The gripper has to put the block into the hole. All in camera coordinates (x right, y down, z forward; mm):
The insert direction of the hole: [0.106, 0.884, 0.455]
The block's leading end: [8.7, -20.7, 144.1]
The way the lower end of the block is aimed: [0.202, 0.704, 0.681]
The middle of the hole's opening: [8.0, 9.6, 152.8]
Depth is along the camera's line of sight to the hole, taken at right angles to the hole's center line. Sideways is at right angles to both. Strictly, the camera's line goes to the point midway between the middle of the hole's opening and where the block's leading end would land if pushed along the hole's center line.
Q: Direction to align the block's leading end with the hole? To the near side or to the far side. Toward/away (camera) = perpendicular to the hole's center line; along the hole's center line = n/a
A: Near side

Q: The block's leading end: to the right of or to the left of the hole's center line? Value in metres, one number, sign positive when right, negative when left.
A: 0.0040

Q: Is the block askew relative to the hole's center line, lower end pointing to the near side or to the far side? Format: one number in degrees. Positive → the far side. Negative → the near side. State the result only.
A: 16.6

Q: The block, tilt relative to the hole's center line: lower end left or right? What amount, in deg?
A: Right, 5.6°
